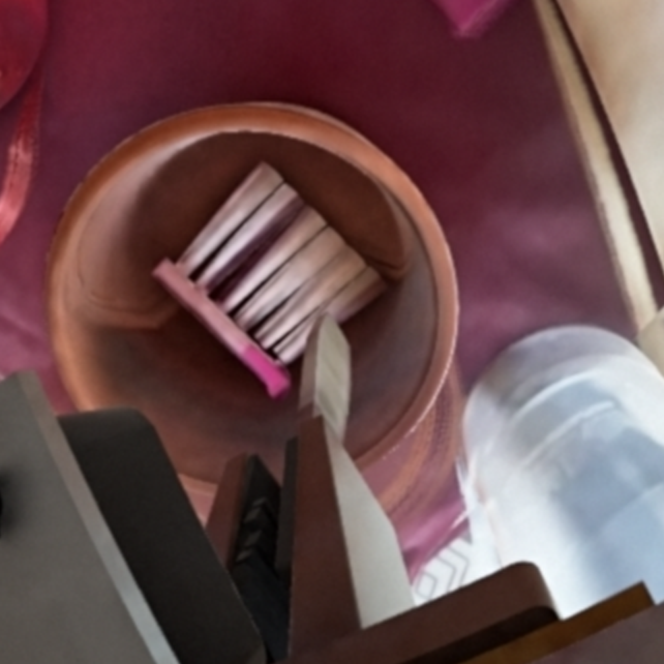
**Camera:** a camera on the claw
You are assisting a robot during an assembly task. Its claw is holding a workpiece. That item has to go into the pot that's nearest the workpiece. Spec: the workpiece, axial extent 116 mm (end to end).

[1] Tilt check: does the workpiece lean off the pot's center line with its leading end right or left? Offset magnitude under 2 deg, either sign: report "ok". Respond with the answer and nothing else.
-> Right
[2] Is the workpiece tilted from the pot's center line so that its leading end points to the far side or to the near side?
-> Far side
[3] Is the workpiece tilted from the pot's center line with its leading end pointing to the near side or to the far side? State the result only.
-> Far side
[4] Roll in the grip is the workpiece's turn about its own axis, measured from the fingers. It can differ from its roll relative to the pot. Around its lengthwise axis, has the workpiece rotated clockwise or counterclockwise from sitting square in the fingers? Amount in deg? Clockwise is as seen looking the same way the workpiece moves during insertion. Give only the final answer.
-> 0.9 deg counterclockwise
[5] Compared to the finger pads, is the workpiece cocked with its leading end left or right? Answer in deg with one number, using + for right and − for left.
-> +1.8
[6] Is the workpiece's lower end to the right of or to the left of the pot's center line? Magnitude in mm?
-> 26 mm right
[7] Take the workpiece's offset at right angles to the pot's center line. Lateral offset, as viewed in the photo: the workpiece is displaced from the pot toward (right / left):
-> Right
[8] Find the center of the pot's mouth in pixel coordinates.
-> (243, 322)
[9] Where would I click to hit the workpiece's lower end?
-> (333, 331)
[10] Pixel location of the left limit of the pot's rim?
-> (59, 295)
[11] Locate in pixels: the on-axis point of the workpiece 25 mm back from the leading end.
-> (330, 360)
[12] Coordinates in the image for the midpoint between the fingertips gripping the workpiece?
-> (311, 499)
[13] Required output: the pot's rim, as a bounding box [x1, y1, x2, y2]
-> [59, 128, 438, 486]
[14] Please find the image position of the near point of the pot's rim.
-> (271, 128)
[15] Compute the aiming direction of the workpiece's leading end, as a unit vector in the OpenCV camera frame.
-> [0.06, -0.37, 0.93]
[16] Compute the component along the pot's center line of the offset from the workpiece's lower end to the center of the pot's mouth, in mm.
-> 6
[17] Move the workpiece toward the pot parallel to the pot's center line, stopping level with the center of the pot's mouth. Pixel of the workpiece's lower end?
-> (333, 325)
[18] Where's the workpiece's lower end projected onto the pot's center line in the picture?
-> (241, 328)
